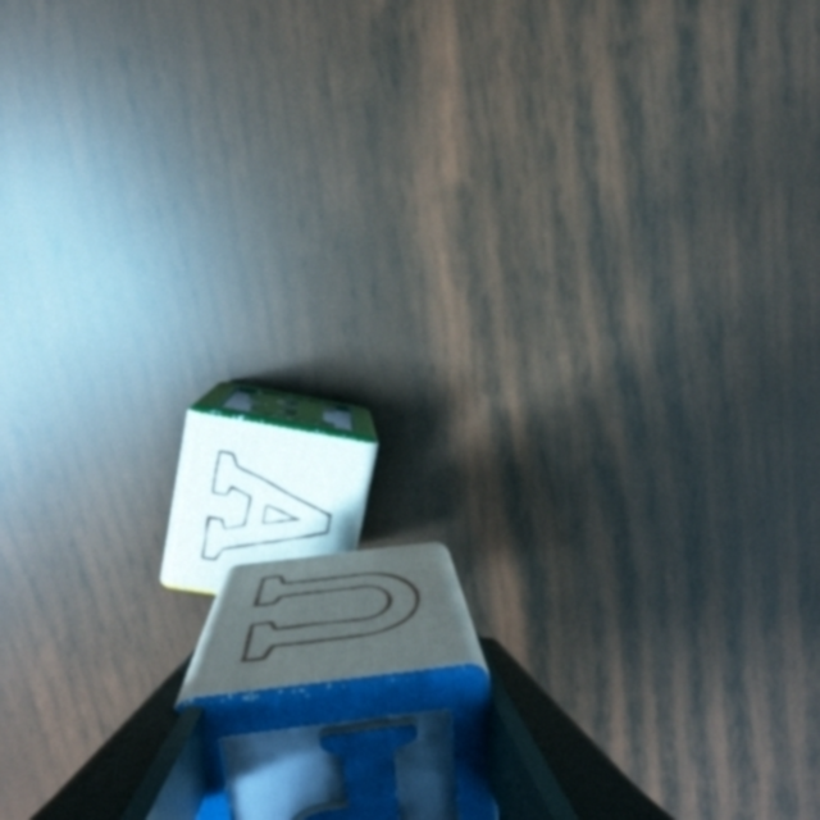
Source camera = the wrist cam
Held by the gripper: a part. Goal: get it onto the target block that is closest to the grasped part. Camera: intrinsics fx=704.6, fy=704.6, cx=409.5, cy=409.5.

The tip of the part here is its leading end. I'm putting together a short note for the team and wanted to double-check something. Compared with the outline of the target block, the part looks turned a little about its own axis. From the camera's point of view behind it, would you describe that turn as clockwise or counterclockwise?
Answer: Counterclockwise

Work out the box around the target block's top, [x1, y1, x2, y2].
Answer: [158, 404, 378, 616]

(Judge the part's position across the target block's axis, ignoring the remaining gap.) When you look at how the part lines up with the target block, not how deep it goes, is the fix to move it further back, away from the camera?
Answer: No

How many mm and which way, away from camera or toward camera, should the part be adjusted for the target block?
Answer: 12.8 mm toward the camera.

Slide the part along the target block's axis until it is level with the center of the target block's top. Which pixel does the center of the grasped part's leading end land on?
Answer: (346, 595)

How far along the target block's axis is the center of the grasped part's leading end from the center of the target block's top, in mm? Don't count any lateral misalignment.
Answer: 17.8 mm

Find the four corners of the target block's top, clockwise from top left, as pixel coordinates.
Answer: (187, 404), (378, 439), (343, 616), (158, 589)

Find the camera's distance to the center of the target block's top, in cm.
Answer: 11.7 cm

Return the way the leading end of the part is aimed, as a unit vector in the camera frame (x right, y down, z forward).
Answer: [-0.08, -0.23, 0.97]

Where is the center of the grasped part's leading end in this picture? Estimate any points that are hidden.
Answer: (347, 649)

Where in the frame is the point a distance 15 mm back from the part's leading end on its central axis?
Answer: (347, 719)

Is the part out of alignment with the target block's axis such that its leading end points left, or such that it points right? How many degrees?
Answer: 1° right

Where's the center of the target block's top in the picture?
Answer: (268, 514)

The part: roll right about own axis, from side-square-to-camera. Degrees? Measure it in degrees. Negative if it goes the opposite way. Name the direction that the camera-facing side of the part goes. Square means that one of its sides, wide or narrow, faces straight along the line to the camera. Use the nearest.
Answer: -6

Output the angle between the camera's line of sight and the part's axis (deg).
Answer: 32

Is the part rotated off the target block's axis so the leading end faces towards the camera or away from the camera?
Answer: towards

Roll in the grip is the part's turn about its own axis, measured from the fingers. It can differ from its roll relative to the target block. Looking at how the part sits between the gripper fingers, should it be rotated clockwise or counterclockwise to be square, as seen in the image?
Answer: Clockwise

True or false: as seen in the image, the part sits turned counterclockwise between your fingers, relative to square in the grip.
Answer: True

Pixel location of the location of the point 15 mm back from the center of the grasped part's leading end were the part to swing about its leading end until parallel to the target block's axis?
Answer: (349, 712)
